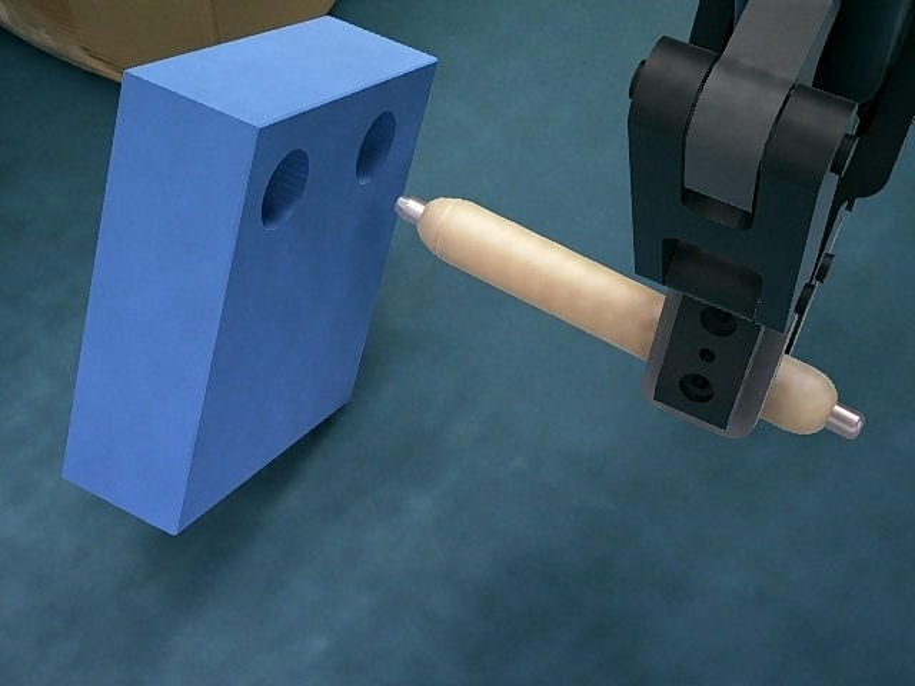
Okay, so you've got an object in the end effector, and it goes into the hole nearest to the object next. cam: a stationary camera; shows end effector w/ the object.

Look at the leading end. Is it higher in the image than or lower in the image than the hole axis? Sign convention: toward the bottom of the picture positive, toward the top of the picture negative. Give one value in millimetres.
8

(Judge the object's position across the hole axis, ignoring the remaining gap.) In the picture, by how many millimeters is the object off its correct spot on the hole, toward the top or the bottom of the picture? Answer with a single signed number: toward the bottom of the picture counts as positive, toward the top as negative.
+8 mm

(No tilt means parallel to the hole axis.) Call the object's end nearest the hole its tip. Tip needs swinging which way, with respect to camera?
Away from the camera.

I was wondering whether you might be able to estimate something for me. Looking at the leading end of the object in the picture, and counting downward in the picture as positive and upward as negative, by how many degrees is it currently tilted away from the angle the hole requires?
-3°

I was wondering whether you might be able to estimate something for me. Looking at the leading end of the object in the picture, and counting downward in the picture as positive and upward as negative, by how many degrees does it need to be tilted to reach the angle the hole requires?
+3°

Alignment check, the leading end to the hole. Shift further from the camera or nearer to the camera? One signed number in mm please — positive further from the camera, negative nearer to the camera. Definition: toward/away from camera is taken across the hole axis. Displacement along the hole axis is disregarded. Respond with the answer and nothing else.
-6

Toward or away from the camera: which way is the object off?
Away from the camera

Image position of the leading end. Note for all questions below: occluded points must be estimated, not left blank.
[397, 202]

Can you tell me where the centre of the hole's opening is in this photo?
[376, 147]

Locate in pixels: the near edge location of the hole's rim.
[362, 141]

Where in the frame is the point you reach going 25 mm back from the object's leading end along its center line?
[508, 256]

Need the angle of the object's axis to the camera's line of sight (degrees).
73

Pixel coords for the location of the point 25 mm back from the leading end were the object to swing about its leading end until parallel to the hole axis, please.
[509, 250]

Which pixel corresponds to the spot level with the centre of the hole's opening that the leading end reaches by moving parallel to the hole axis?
[369, 190]
